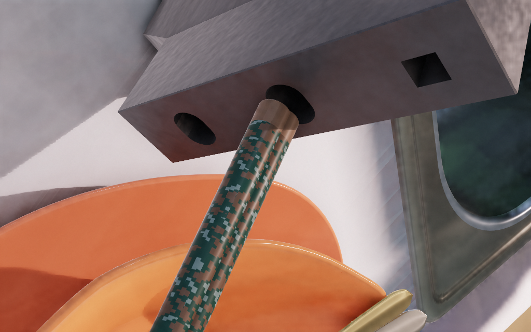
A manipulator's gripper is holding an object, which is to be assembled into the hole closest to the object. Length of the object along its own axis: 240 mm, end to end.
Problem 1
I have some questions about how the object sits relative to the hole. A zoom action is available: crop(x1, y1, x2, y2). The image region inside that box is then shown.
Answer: crop(120, 10, 390, 280)
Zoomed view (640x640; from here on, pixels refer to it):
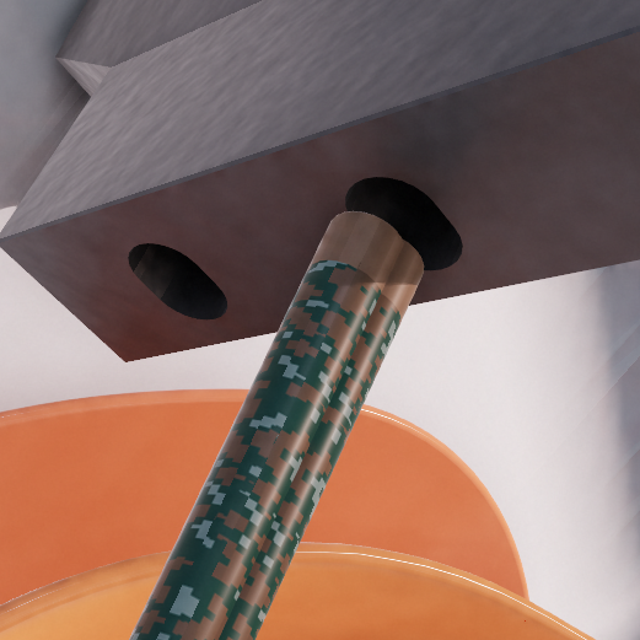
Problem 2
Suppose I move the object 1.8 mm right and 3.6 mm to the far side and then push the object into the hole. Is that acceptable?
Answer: Yes. It's already straight, so go ahead.
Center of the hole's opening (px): (403, 225)
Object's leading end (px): (378, 245)
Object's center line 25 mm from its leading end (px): (300, 410)
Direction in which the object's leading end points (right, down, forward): [0.36, -0.78, 0.51]
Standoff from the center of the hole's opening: 7.1 mm
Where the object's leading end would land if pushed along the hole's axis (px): (398, 203)
